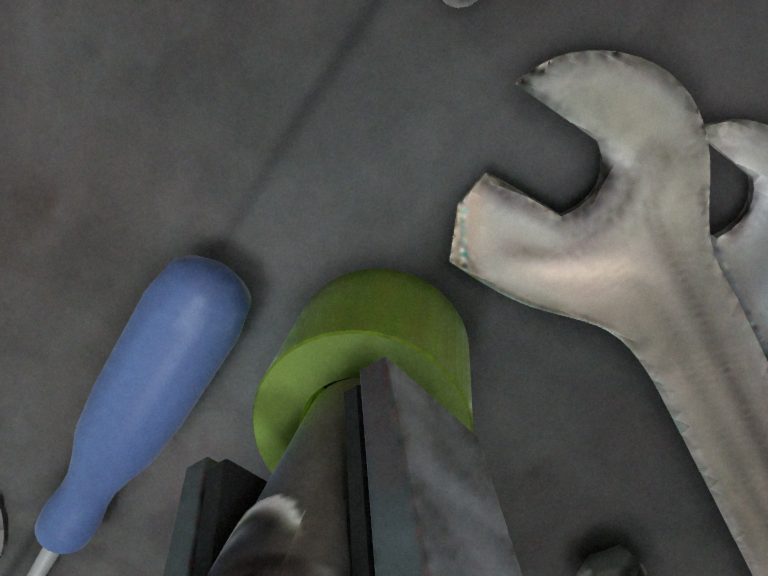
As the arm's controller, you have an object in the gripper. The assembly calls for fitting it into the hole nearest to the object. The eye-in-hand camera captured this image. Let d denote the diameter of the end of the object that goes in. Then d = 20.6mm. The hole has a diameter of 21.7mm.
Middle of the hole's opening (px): (360, 433)
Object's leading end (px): (366, 433)
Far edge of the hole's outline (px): (348, 483)
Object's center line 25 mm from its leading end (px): (326, 540)
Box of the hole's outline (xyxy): [299, 377, 423, 485]
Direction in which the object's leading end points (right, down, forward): [0.18, -0.32, 0.93]
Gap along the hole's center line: 3.9 mm
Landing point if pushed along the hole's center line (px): (369, 420)
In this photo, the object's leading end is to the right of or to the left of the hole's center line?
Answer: Right
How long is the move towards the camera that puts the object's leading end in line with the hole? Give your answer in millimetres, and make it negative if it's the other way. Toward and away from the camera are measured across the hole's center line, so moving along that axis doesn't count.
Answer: -3.0
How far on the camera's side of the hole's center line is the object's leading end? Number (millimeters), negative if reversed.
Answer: +3.0
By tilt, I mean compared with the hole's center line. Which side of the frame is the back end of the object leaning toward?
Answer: Left
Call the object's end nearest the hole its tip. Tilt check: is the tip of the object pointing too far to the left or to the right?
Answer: right
